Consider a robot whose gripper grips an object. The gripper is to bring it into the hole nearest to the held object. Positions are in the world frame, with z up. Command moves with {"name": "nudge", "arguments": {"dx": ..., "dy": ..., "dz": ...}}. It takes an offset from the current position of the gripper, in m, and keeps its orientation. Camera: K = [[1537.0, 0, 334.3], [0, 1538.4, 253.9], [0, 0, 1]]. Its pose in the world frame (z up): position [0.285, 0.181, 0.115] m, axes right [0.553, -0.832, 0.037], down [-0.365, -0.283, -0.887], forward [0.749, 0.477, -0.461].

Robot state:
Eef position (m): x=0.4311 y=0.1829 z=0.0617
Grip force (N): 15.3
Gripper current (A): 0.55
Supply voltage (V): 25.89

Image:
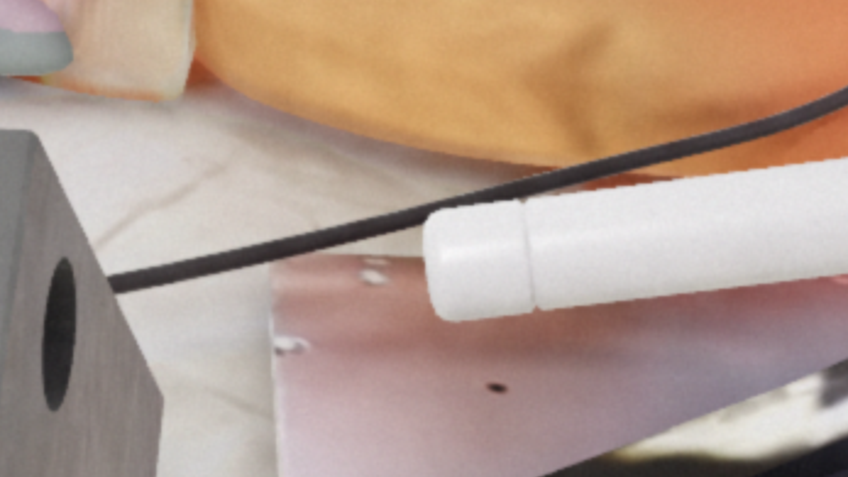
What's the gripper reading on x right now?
0.4311
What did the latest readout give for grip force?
15.3 N
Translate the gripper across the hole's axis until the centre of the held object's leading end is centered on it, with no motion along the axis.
{"name": "nudge", "arguments": {"dx": -0.0025, "dy": -0.0015, "dz": -0.0079}}
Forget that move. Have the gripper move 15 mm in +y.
{"name": "nudge", "arguments": {"dx": 0.0000, "dy": 0.0150, "dz": 0.0000}}
